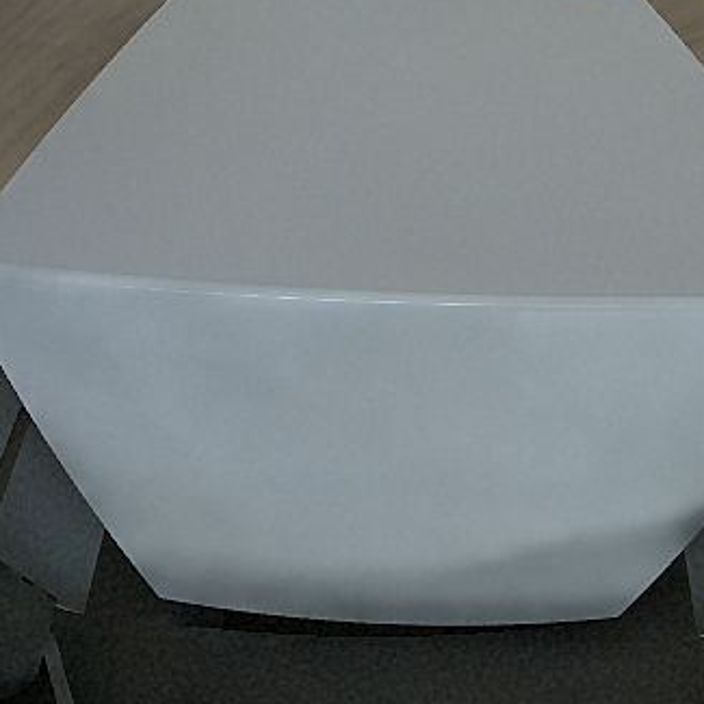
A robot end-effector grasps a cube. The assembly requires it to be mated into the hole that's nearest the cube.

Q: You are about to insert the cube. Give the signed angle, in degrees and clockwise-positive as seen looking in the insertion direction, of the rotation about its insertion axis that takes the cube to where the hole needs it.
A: -3°

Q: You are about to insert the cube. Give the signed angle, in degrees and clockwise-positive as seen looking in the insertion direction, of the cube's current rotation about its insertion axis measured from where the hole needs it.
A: +3°

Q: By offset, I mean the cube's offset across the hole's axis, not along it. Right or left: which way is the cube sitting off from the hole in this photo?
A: right

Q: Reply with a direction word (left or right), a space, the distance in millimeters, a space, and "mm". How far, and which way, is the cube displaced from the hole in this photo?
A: right 1 mm

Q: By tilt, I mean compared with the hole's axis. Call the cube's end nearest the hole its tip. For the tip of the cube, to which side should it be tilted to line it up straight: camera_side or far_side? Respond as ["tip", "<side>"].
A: ["tip", "camera_side"]
